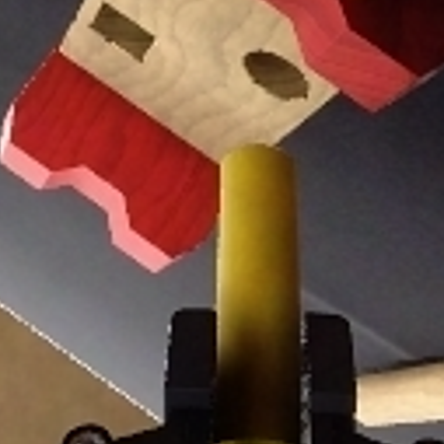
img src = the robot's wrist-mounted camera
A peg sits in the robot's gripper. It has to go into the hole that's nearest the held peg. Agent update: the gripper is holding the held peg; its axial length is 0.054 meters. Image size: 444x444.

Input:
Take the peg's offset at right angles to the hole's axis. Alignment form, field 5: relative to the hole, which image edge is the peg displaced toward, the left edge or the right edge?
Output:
Right edge
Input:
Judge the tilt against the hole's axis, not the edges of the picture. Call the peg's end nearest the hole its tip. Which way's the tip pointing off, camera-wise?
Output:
Away from the camera.
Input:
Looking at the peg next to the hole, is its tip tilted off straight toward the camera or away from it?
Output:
Its tip is tilted off away from the camera.
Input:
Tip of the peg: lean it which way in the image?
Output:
Right
